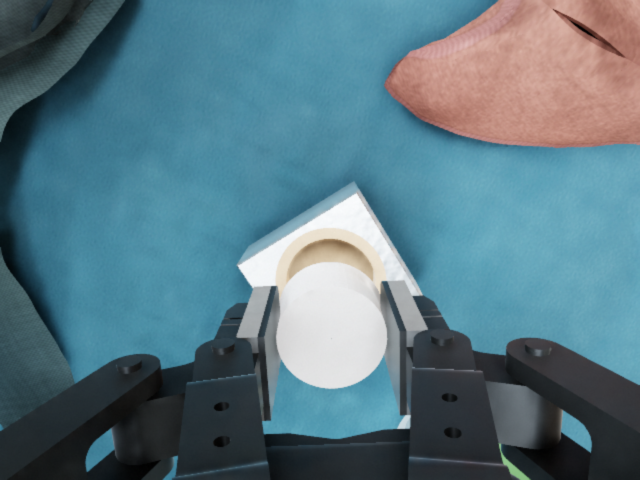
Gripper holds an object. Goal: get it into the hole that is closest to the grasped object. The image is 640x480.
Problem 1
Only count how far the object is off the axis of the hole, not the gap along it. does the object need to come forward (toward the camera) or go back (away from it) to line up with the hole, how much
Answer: back, 2 mm
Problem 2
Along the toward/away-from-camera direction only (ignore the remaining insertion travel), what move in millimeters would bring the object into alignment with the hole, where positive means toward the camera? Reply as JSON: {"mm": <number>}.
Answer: {"mm": -2}
